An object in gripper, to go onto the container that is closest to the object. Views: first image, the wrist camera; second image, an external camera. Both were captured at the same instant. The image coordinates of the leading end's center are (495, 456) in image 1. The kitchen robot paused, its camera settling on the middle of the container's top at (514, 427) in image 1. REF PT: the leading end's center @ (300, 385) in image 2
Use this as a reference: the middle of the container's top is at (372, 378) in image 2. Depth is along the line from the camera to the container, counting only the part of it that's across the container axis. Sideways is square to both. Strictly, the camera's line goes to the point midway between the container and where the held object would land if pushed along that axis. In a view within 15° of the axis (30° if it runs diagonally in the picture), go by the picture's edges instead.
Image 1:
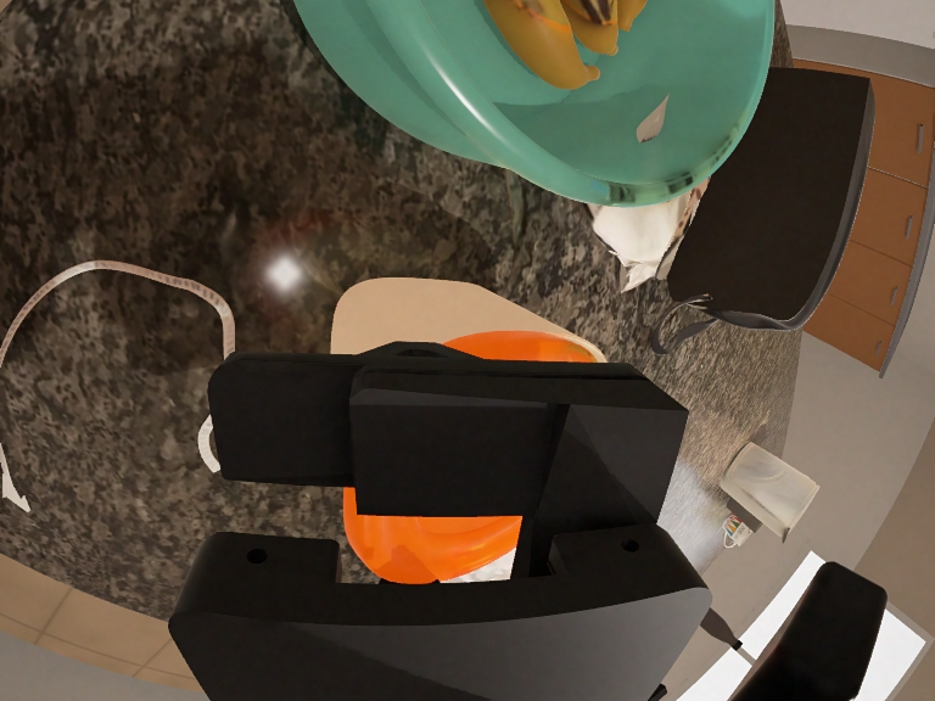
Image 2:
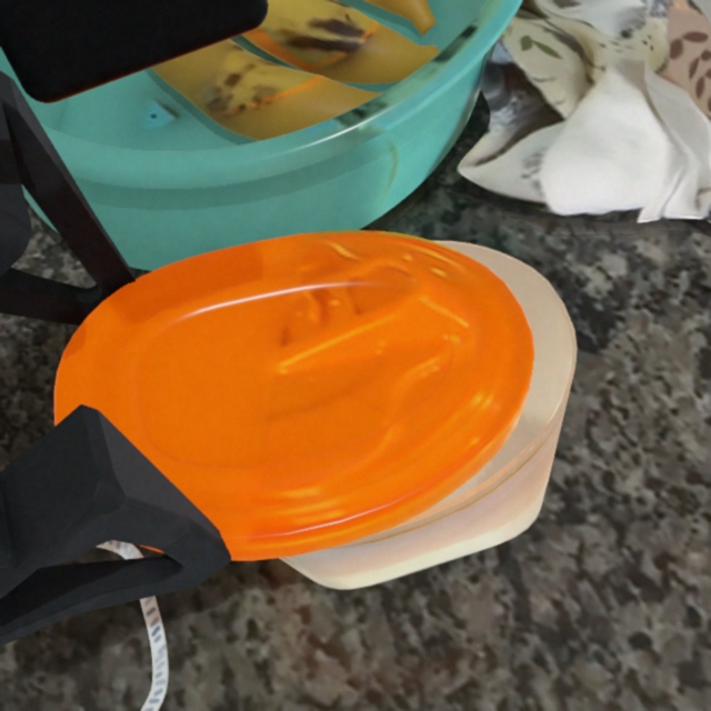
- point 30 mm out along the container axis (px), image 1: (559, 468)
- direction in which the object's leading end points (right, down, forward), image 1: [-0.66, -0.30, 0.69]
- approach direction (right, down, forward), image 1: [-0.51, -0.43, 0.74]
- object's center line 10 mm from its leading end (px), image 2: (296, 363)
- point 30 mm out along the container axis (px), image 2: (355, 328)
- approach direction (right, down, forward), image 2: [0.16, 0.46, 0.87]
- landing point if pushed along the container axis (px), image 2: (310, 406)
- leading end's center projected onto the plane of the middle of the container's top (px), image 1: (476, 436)
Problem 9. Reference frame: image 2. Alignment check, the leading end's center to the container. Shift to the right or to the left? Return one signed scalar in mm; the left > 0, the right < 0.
-20
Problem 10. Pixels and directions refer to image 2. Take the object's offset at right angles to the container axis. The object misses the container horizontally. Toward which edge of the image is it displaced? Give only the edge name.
left
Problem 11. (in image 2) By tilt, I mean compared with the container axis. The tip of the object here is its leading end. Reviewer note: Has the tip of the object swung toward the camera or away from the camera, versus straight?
The tip has swung 7° toward the camera.
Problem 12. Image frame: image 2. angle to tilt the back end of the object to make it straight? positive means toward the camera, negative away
+7°
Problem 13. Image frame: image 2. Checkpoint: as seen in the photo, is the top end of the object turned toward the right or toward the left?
right
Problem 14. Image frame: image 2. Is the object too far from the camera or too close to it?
Too close to the camera, by 1 mm.
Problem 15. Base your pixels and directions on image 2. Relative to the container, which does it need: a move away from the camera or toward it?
away
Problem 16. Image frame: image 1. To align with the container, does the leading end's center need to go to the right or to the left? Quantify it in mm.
right, 14 mm
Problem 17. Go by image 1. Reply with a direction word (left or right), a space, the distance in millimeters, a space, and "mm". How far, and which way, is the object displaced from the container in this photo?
left 14 mm
